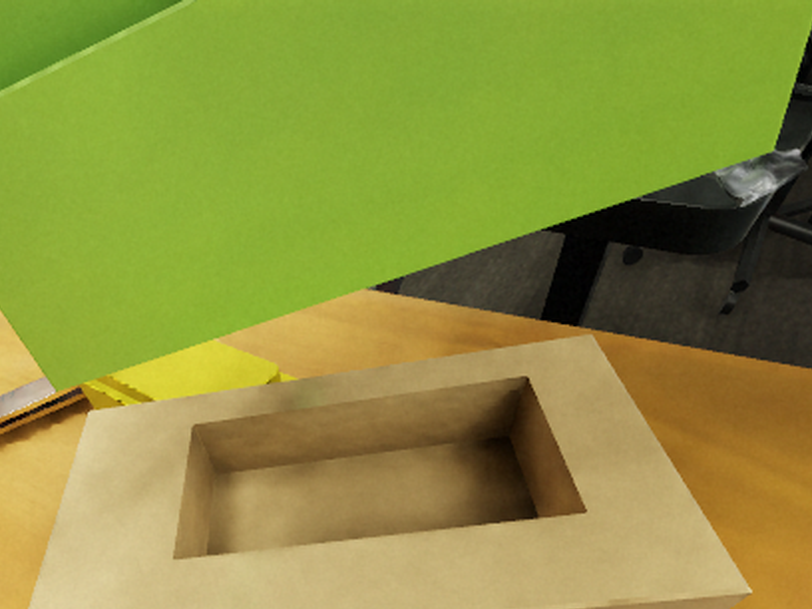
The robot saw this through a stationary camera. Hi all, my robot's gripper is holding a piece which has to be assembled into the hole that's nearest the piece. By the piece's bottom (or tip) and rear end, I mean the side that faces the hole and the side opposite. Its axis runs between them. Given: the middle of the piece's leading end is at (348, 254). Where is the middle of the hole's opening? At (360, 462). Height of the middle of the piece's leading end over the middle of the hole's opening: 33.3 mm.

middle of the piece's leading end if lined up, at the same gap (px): (350, 252)
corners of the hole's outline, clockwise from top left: (190, 424), (527, 375), (590, 512), (173, 560)
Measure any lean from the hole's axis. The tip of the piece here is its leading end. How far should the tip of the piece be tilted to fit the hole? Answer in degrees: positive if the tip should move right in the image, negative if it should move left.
-9°
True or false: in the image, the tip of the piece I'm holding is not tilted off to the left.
True
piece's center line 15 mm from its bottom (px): (313, 65)
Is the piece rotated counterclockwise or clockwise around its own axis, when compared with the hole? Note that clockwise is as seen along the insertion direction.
counterclockwise
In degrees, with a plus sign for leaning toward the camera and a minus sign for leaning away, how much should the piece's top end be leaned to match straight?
+14°
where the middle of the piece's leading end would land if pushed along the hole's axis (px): (360, 463)
